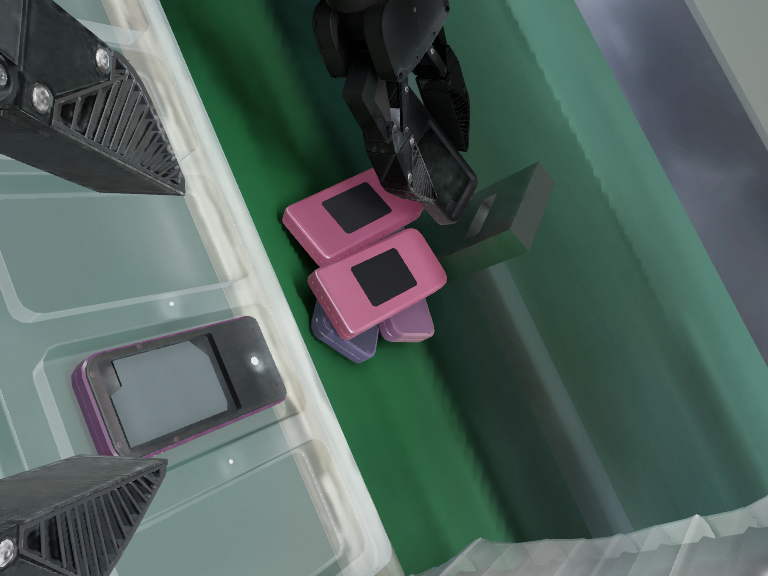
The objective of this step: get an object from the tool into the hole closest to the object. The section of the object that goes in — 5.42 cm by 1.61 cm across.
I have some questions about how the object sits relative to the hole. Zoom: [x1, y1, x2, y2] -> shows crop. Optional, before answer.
[330, 70, 550, 290]
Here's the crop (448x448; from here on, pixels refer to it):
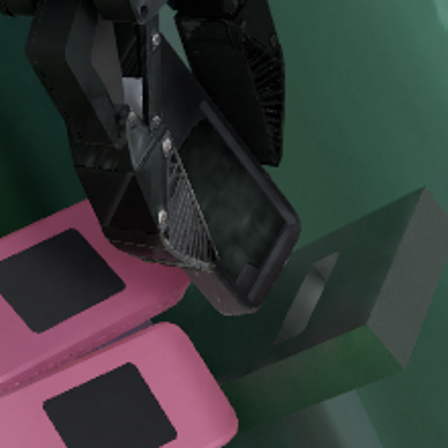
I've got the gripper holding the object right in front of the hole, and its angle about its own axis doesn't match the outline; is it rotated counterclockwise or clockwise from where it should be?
It's rotated 12° clockwise from where it should be.
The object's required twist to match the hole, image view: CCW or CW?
CCW
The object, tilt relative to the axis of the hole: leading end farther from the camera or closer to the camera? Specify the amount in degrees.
farther, 10 degrees
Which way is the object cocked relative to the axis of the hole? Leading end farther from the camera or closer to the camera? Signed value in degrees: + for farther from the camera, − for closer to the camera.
10
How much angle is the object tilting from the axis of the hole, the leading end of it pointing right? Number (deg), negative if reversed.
-2
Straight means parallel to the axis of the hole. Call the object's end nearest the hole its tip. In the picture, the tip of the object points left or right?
left
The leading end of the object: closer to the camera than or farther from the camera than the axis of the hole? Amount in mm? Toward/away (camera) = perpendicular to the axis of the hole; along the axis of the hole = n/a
Can't tell exactly from this view: somewhere between 8.0 mm closer and 2.0 mm farther. A closer look or another angle would help.
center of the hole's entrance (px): (307, 296)
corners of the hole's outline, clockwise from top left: (311, 264), (341, 249), (302, 332), (271, 346)
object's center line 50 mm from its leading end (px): (199, 187)
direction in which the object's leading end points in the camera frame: [0.60, 0.61, 0.51]
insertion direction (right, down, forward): [0.66, 0.67, 0.34]
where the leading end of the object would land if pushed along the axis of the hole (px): (298, 309)
